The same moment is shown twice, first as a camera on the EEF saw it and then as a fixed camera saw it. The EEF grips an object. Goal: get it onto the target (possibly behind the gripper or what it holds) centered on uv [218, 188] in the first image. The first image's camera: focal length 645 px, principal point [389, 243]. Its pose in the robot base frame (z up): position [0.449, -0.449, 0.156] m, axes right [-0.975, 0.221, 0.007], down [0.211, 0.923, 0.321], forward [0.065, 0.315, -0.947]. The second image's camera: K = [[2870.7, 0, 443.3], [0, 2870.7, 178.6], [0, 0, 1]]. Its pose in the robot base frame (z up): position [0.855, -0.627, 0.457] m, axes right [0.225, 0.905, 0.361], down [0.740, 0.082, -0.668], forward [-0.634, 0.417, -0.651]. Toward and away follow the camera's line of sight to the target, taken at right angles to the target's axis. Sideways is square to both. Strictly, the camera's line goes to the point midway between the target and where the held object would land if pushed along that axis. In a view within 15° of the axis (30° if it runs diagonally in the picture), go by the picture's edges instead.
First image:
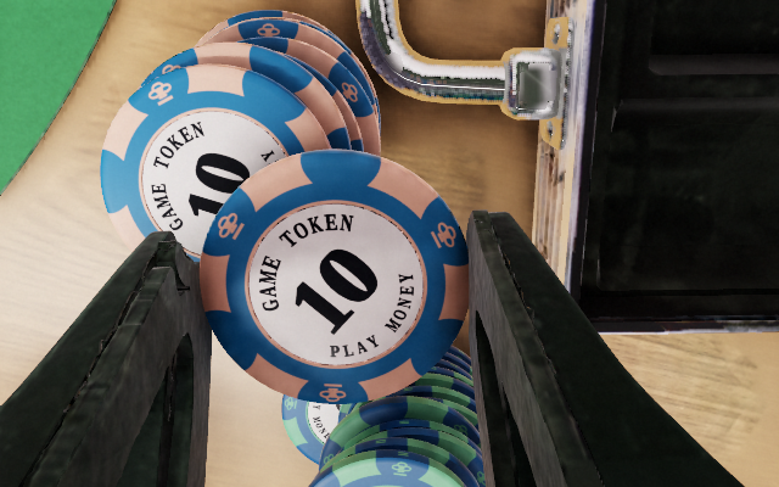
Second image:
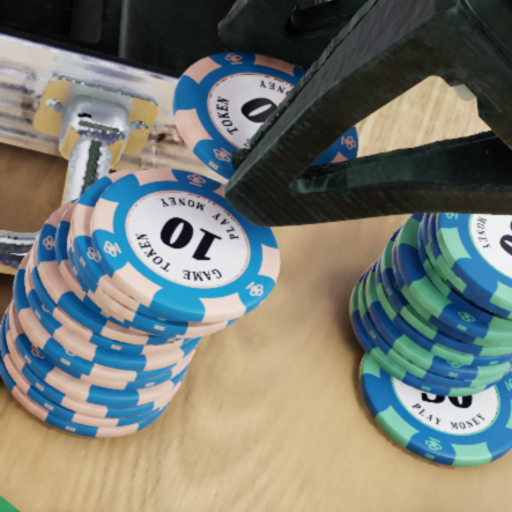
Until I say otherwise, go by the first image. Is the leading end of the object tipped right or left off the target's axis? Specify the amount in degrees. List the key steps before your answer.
Leading end at [337, 279]
10 mm back along its center line: [334, 307]
If it were straight, that would be at [332, 307]
The difference has a component of 1.9 px right
At about 7.32 px/mm, that's 1.9 / 7.32 = 0.3 mm
Its back end leans asin(0.3 / 10) = 2° that way, so its leading end points left
Answer: 2° left
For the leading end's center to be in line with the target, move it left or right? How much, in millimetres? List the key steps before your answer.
Leading end at [337, 279], target at [218, 188]
Gap along the axis ≈ 15.3 mm
Pushed straight on, it lands at [343, 246]
Its miss has a component of 138.1 px right
Scale that way ≈ 5.97 px/mm
Offset = 138.1 / 5.97 = 23.1 mm
Answer: 23.1 mm left
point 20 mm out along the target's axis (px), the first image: [182, 223]
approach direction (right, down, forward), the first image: [-0.01, -0.32, 0.95]
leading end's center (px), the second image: [263, 129]
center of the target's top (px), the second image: [188, 238]
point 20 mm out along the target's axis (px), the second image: [219, 172]
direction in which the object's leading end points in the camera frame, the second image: [-0.36, 0.69, 0.63]
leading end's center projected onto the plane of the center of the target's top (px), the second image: [240, 178]
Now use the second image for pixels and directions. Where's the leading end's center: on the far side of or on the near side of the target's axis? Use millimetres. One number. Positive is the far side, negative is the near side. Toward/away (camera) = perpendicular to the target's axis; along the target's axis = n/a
22.8
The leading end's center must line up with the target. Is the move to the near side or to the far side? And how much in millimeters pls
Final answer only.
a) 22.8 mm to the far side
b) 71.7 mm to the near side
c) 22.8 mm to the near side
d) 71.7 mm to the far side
c
